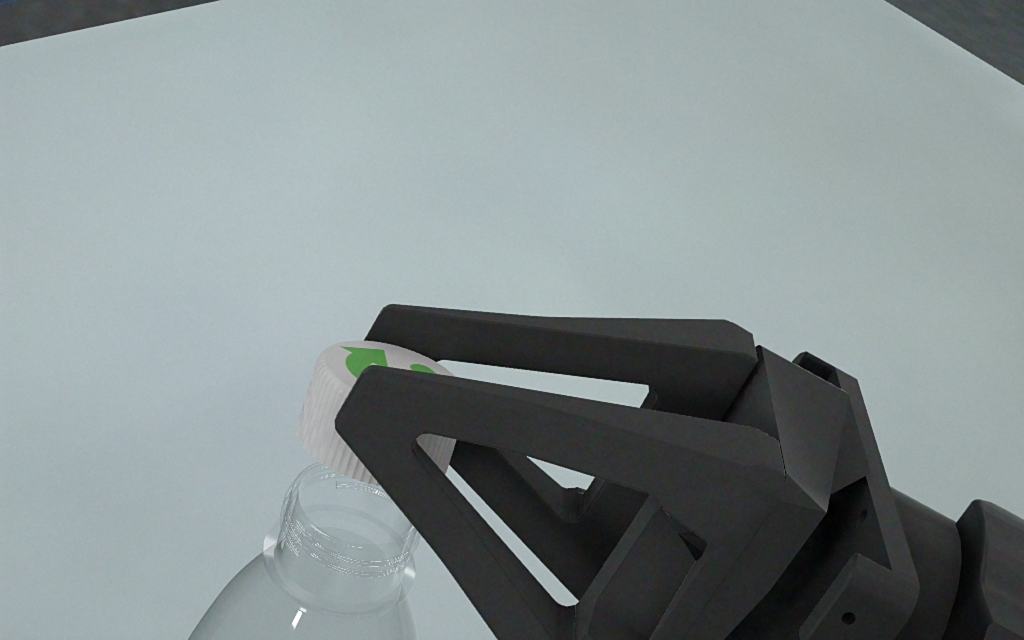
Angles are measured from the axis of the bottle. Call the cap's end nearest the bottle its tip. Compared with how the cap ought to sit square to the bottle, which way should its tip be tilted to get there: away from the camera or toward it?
Away from the camera
